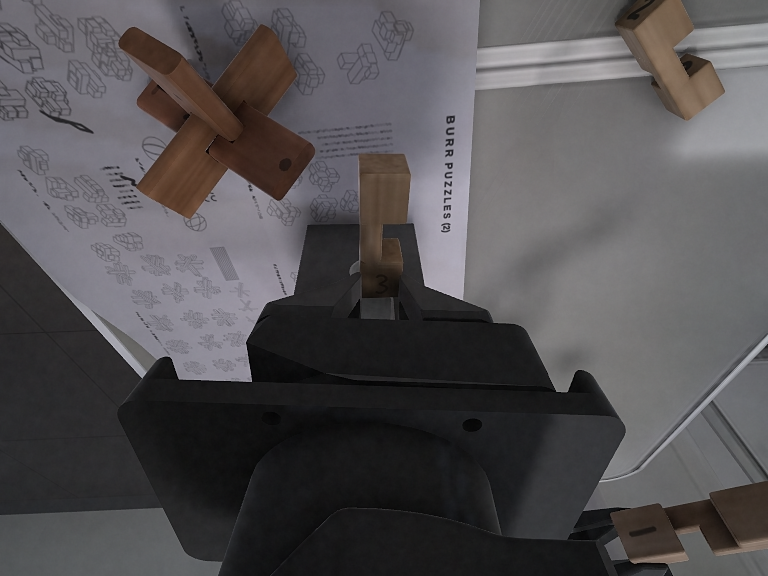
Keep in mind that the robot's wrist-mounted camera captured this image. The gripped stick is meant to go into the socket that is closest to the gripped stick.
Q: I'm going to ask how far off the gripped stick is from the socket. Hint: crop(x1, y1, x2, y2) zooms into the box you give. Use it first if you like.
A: crop(260, 130, 460, 330)
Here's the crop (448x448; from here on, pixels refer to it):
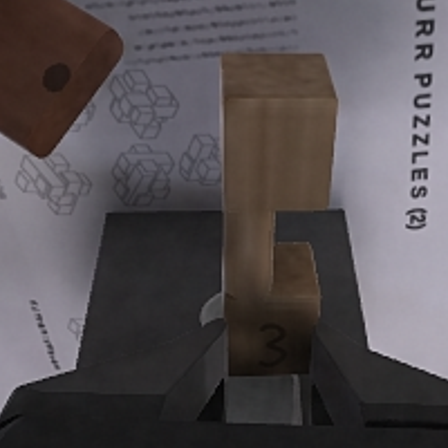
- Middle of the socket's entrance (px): [248, 409]
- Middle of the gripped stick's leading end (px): [266, 348]
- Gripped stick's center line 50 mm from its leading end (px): [274, 138]
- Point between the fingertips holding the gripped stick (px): [270, 348]
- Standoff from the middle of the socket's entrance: 14.7 mm
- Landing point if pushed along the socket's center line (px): [266, 395]
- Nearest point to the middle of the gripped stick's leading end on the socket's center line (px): [247, 362]
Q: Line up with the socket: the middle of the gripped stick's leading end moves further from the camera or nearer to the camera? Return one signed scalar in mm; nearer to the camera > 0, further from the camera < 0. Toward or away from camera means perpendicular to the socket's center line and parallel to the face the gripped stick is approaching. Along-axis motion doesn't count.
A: 4.3
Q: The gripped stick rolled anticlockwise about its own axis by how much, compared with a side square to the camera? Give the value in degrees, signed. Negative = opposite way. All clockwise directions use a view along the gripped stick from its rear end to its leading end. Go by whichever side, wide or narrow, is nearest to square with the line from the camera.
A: 6
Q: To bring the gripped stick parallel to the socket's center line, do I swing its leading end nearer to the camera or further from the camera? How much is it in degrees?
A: 0°
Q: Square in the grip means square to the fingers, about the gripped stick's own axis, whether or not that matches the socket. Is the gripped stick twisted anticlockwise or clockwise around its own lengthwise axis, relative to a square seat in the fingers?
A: Anticlockwise
